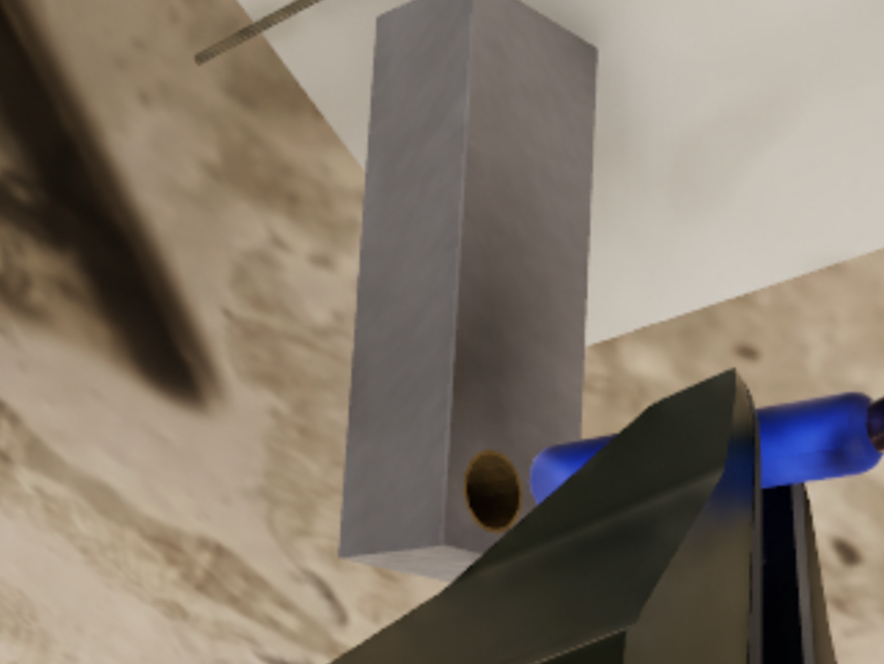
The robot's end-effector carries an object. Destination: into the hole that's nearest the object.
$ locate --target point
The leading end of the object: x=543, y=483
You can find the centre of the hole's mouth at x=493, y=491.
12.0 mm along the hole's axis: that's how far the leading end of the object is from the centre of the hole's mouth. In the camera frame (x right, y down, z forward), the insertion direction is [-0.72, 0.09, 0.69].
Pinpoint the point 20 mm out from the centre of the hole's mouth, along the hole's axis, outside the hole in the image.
x=601, y=475
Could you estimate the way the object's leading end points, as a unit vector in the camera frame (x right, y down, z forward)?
[-0.72, 0.11, 0.69]
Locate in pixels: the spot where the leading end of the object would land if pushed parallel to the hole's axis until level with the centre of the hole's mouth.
x=480, y=492
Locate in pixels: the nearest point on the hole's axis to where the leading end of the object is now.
x=556, y=482
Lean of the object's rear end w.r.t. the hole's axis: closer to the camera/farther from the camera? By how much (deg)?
0°
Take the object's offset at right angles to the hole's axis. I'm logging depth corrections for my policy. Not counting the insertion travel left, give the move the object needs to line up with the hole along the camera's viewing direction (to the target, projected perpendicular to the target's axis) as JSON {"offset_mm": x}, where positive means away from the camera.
{"offset_mm": 2.8}
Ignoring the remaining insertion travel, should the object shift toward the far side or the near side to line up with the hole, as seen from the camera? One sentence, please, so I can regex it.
It should shift toward the far side.
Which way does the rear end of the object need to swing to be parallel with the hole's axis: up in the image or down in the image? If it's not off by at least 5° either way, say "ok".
ok
